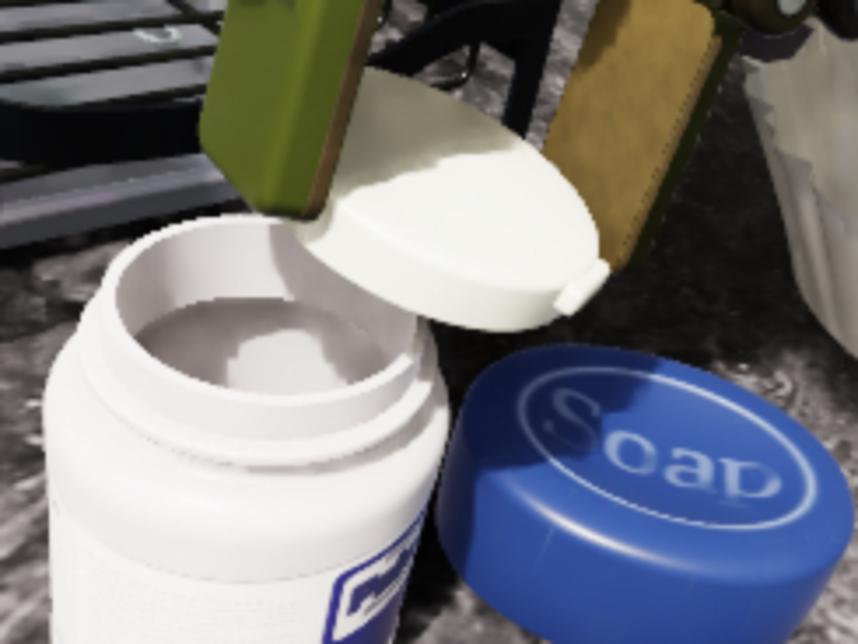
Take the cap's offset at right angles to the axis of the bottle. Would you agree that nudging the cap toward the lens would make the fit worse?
No
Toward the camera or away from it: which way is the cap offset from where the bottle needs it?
Away
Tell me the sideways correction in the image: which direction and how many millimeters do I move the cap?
Left, 15 mm
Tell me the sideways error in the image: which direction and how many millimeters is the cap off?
Right, 15 mm
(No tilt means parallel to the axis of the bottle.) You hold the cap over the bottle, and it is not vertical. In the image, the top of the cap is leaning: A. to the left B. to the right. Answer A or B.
B
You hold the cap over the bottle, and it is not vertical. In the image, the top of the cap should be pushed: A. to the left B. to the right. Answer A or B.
A
